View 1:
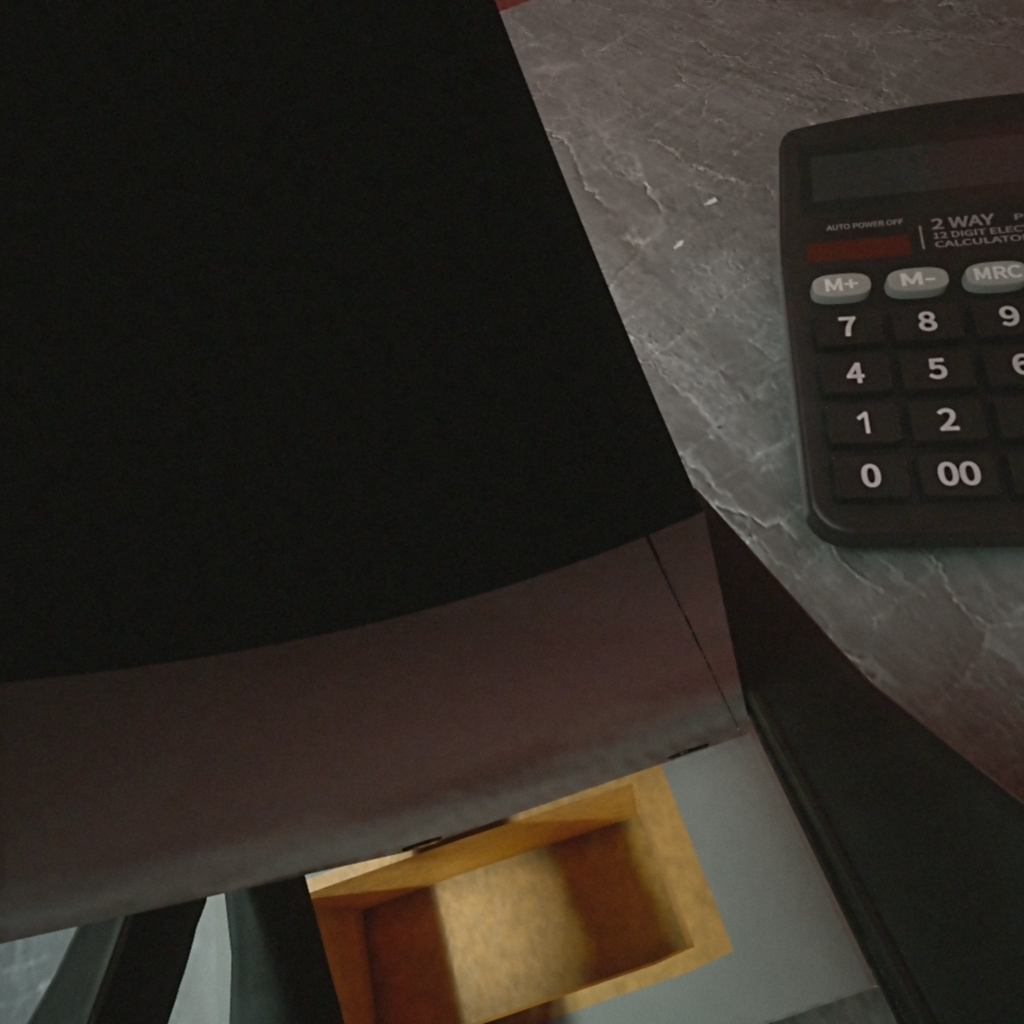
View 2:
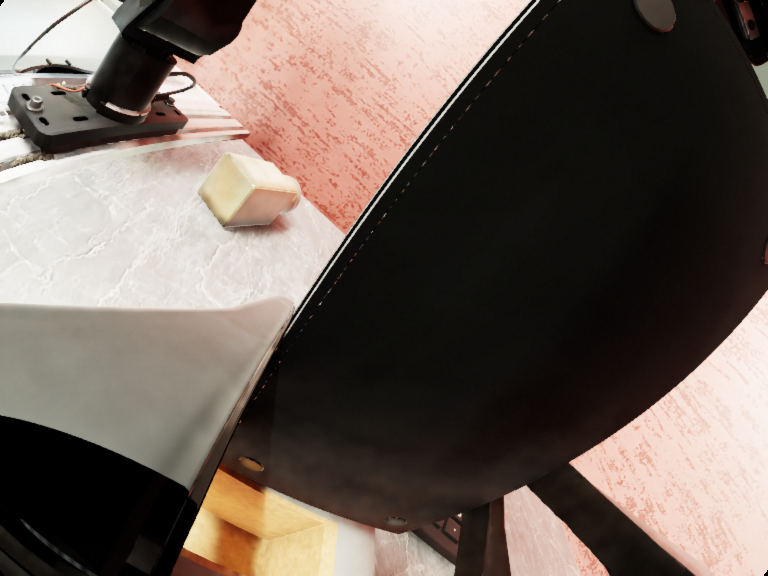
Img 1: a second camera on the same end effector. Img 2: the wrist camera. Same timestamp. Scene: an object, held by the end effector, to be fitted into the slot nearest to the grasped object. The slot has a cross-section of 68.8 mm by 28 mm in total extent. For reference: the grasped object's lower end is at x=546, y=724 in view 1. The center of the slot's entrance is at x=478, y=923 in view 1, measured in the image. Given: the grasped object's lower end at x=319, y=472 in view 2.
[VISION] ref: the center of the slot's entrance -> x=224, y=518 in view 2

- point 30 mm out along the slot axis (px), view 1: x=431, y=917
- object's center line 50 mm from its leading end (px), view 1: x=431, y=698
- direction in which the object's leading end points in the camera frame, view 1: [0.32, 0.34, 0.89]
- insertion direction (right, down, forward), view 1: [0.18, 0.53, 0.83]
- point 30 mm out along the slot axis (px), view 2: x=281, y=495
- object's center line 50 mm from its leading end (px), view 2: x=416, y=404
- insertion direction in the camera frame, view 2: [-0.72, 0.63, 0.29]
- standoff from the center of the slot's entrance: 10 mm
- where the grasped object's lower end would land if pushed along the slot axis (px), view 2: x=301, y=481
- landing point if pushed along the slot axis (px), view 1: x=553, y=738

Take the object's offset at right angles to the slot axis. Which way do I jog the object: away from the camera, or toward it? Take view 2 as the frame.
toward

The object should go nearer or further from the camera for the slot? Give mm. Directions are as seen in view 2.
Nearer, 34 mm.

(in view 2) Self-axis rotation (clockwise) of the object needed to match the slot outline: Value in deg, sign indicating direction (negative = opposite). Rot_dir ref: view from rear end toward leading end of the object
-1

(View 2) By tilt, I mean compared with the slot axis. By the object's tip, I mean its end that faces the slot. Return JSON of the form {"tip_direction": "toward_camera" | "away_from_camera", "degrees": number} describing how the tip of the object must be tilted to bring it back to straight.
{"tip_direction": "toward_camera", "degrees": 14}

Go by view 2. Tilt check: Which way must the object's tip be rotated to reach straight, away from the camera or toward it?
The tip must be rotated 14° toward the camera.
